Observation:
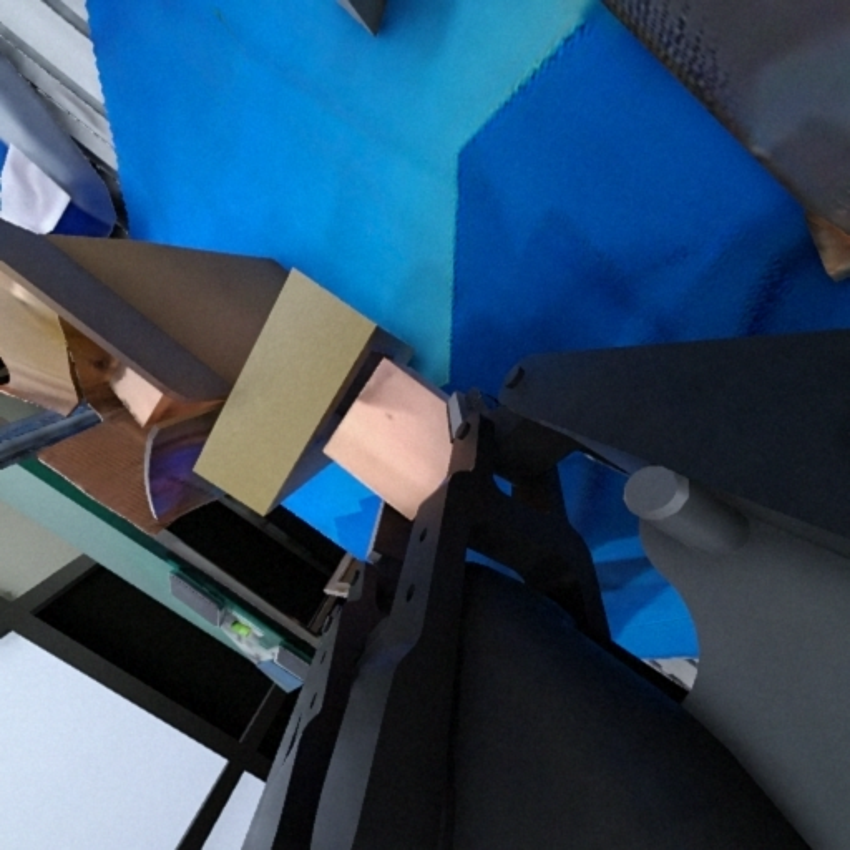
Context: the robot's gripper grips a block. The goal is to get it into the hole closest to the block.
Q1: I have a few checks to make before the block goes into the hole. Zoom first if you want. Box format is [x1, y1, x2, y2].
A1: [230, 310, 480, 560]
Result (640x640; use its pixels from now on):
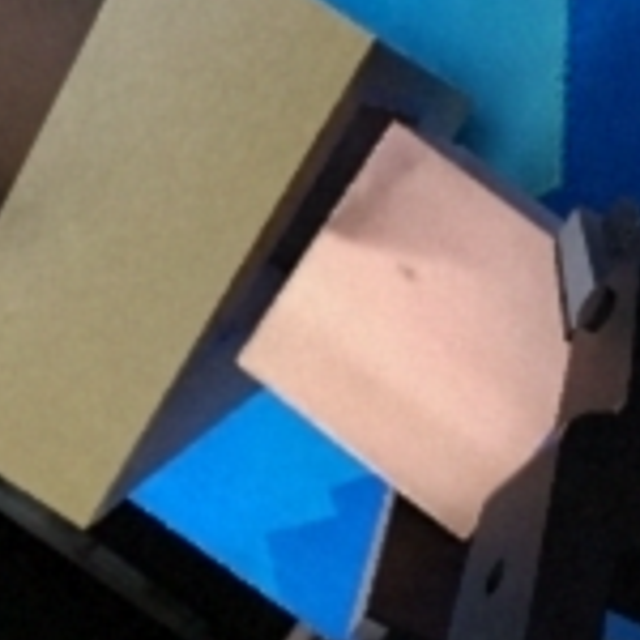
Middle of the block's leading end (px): (363, 239)
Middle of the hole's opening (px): (331, 216)
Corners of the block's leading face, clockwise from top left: (393, 119), (461, 145), (343, 317), (234, 362)
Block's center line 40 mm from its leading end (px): (528, 363)
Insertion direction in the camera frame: [-0.83, -0.56, -0.04]
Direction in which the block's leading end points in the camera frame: [-0.80, -0.60, 0.06]
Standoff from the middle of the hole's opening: 10 mm
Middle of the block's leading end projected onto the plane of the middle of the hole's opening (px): (321, 210)
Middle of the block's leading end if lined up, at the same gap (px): (371, 243)

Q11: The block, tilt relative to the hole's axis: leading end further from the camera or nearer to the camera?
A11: Further

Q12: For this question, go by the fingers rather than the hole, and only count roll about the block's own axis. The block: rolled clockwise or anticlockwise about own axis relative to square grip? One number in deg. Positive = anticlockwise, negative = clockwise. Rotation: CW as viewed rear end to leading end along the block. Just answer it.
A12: -10

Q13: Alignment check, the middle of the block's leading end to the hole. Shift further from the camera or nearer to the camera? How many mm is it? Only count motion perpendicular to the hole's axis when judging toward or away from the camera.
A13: Can't tell exactly from this view: probably between 1 mm further and 18 mm further. A closer look or another angle would help.

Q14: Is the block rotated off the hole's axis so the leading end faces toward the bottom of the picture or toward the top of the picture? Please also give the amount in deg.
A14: Up, 3 degrees

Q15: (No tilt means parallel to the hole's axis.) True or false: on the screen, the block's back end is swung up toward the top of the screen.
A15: False
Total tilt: 6 degrees
